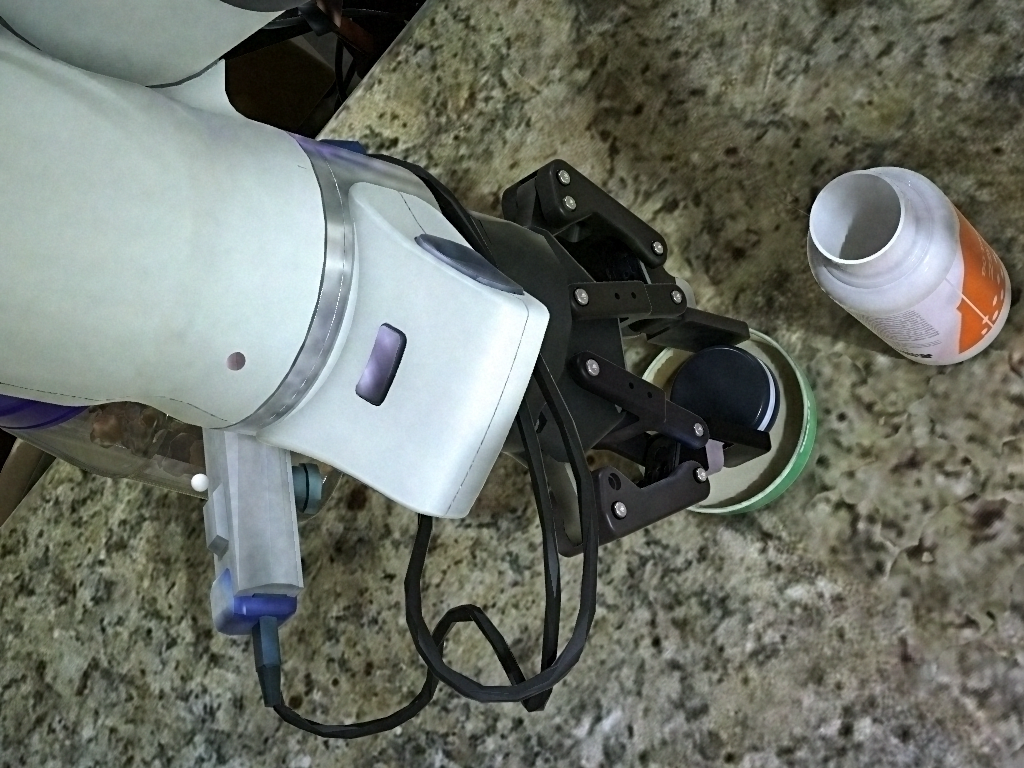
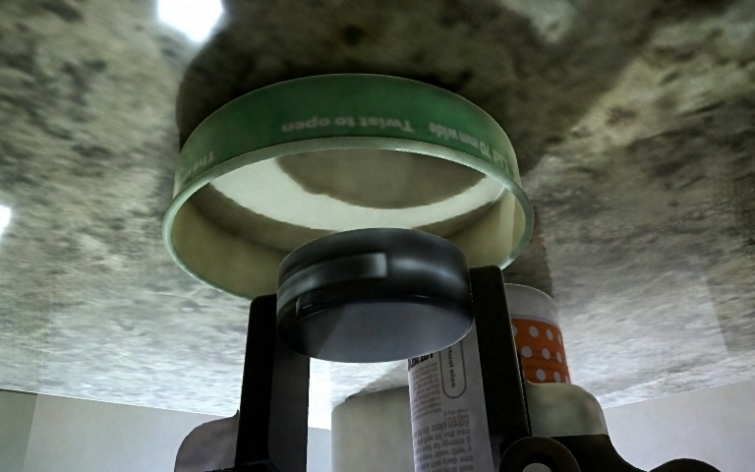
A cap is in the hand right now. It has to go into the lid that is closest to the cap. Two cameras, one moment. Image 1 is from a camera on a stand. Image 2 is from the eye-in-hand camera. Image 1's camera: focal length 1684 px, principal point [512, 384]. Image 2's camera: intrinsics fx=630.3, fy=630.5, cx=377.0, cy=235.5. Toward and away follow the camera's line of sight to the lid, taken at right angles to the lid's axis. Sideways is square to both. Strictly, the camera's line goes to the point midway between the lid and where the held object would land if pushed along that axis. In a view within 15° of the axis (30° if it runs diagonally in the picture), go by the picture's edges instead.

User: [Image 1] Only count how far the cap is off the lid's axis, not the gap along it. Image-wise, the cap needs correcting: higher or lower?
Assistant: Lower

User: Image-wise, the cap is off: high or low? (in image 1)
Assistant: High

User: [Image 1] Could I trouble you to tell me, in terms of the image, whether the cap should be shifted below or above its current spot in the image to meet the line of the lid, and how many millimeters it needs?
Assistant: Below, 7.5 mm

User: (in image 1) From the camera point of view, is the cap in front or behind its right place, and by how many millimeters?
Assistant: In front, 4.1 mm

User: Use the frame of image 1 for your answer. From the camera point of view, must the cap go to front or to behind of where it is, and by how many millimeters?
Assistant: To behind, 4.1 mm

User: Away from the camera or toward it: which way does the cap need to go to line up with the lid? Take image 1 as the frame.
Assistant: away
